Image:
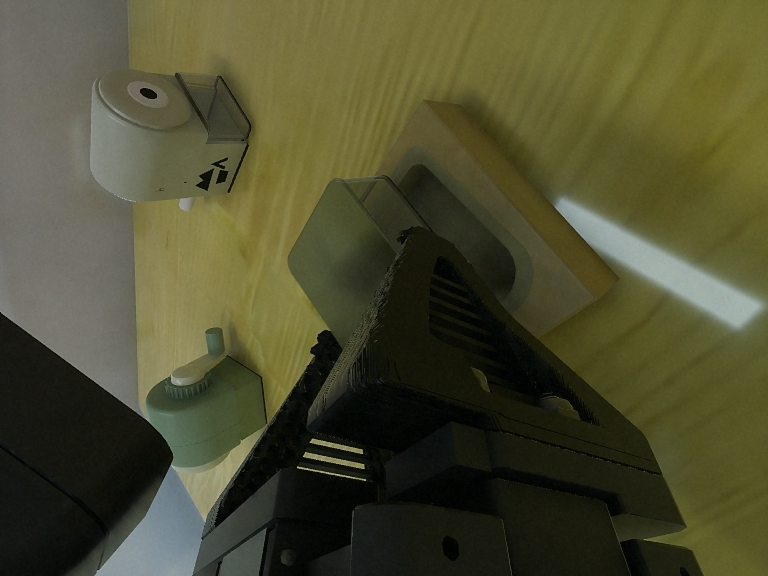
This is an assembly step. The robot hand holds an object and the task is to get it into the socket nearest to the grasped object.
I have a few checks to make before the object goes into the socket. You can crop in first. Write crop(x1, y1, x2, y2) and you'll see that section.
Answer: crop(250, 90, 630, 470)
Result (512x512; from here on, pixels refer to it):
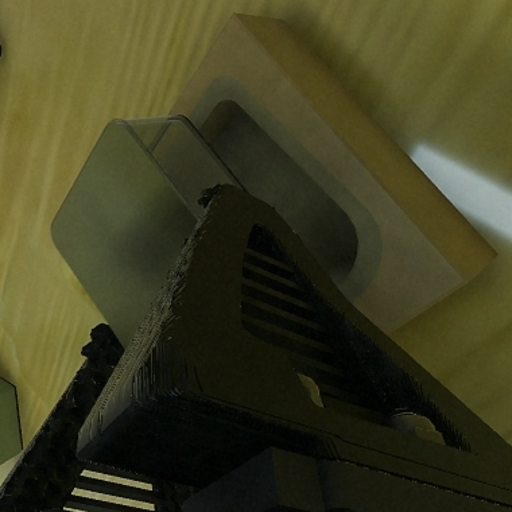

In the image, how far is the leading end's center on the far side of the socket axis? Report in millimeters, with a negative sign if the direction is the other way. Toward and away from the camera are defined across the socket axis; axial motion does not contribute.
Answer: 7.7

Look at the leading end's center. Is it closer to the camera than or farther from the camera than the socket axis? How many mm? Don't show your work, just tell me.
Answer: farther, 7.7 mm

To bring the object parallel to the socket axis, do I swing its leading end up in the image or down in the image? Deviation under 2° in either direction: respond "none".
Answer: none

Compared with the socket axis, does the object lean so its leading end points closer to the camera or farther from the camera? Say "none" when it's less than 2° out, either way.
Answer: none

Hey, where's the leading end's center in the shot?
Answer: (195, 243)

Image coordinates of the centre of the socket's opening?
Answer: (241, 229)

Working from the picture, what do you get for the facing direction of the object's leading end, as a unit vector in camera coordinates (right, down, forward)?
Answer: [0.64, -0.26, 0.72]

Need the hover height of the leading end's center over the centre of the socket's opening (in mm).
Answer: 12.2 mm

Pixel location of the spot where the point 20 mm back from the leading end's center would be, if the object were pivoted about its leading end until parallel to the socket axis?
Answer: (146, 260)

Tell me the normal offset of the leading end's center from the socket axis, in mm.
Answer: 7.7 mm

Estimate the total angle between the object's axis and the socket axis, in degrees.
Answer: 1.4°
